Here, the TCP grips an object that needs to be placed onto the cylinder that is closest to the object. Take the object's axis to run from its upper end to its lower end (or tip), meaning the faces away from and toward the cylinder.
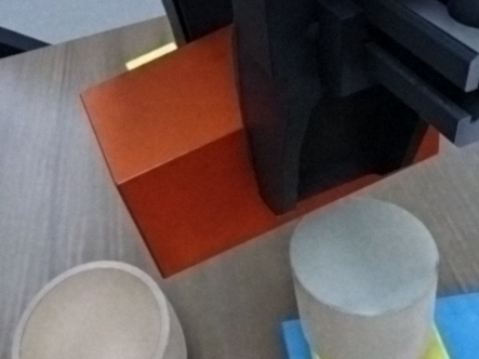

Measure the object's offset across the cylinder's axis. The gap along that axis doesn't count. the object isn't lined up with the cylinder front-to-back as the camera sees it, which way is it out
back, away from the camera

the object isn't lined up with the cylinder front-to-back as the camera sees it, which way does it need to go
forward, toward the camera

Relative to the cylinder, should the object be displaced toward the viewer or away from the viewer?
Toward the viewer

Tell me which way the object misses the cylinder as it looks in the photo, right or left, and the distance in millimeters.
Left, 16.7 millimeters

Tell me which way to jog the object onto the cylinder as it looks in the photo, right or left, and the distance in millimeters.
Right, 16.7 millimeters
